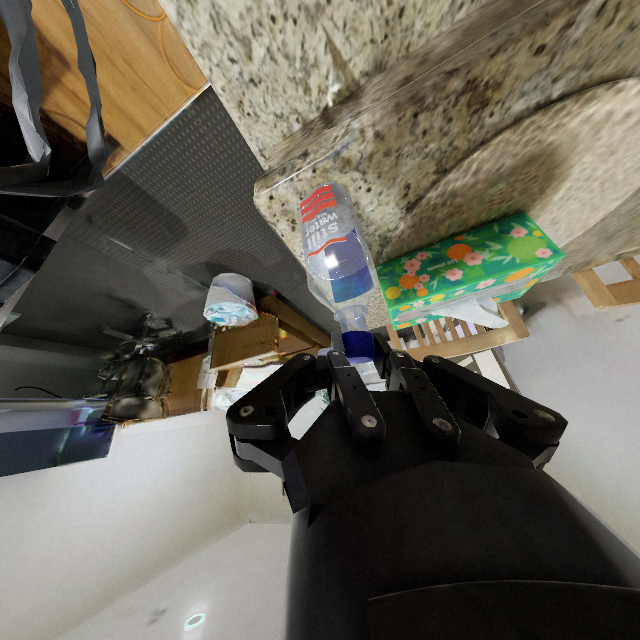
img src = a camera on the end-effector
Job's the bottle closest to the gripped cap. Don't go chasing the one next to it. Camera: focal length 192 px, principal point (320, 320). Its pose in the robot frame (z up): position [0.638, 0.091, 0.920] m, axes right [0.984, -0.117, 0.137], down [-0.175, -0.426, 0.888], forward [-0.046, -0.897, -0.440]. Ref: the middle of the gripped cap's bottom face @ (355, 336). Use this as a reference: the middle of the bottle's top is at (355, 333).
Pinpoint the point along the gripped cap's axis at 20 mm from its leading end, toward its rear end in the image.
(357, 359)
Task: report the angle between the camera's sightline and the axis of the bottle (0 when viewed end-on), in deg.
70°
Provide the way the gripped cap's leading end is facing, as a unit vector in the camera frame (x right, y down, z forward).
[0.02, -0.90, 0.43]
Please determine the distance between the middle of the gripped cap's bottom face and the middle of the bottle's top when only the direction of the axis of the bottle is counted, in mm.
4.5 mm
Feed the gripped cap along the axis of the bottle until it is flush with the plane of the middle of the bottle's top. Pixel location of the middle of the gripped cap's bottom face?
(354, 332)
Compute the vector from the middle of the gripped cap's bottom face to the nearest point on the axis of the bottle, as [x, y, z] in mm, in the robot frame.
[1.1, -2.8, 0.0]
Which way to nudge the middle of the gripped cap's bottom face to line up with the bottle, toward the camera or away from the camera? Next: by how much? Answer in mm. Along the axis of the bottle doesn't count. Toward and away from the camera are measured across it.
Hard to tell from this view: somewhere between 5.0 mm toward and 6.0 mm away. A closer look or another angle would help.
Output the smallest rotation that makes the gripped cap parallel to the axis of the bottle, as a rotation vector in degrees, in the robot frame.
[0, 9, 0]
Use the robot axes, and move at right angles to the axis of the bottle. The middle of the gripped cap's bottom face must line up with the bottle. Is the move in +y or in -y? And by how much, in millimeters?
Can't tell exactly from this view: probably between 11.0 mm -y and 0.0 mm. I'd look again from closer, or from another side.
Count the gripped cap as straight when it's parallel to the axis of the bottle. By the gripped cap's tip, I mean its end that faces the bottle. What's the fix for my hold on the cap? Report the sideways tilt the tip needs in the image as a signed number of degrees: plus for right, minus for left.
-9°
